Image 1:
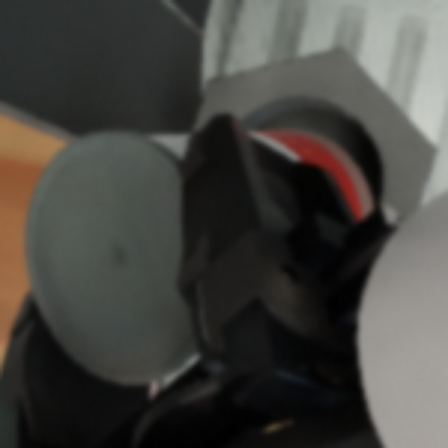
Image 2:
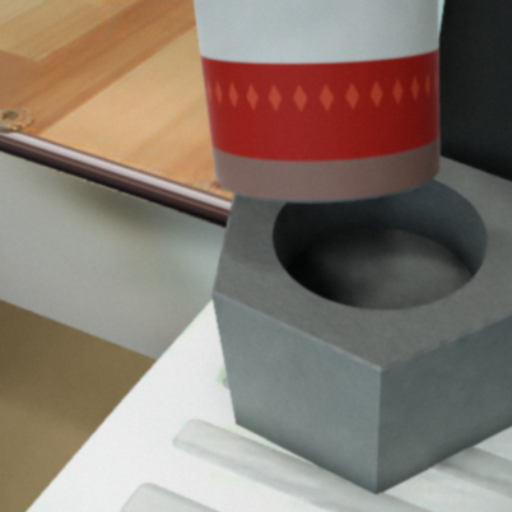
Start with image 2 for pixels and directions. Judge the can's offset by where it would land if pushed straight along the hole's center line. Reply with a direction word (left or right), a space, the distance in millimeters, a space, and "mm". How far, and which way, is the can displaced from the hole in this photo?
left 9.9 mm

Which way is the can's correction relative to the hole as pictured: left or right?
Right

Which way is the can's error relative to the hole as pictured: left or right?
Left

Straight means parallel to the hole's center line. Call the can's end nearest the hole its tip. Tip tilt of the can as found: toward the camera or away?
As found, the tip is tilted 22° toward the camera.

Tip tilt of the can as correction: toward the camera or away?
As correction, the tip should be tilted 22° away from the camera.

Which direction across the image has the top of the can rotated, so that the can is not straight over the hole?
Left

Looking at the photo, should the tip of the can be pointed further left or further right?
It should be pointed further left.
